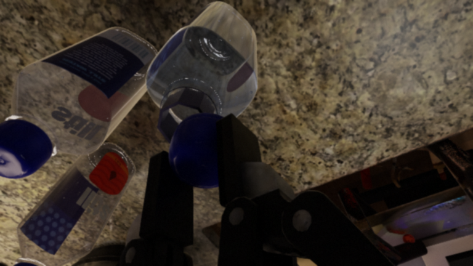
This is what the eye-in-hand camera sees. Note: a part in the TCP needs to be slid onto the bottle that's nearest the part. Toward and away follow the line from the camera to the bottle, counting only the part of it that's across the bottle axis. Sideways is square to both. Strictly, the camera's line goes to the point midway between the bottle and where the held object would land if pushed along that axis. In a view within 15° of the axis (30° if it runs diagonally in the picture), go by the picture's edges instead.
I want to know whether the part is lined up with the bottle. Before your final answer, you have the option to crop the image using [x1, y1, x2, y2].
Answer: [140, 70, 300, 230]
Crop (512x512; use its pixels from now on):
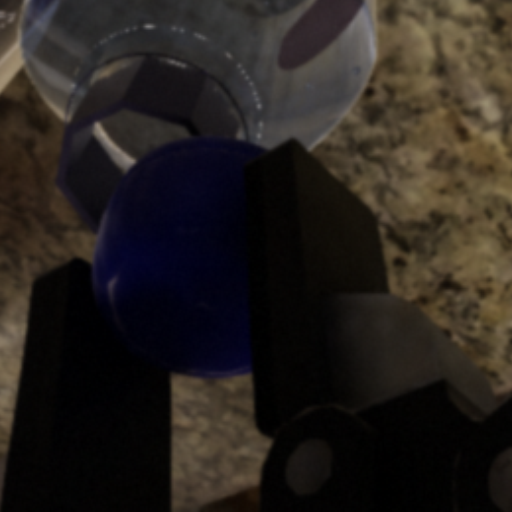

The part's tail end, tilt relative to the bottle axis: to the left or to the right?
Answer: Right

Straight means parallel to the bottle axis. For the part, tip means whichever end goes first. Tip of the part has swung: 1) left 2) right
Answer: 1

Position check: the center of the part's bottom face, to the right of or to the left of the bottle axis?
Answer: Right

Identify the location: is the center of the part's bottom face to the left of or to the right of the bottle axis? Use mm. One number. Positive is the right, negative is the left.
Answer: 13

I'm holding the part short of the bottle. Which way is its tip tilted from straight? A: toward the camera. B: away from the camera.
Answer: A

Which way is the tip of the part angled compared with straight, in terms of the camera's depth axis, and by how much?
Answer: Toward the camera, 5°
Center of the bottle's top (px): [139, 179]
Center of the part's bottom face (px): [219, 218]
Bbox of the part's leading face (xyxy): [116, 130, 323, 294]
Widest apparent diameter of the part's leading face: 209 px
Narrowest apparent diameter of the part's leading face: 162 px
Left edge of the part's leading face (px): [118, 187]
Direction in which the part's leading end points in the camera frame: [0.04, -0.60, 0.80]
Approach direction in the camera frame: [0.06, -0.53, 0.85]
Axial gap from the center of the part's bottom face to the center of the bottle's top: 5 mm
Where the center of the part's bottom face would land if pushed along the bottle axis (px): [224, 201]
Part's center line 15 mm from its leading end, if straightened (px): [203, 279]
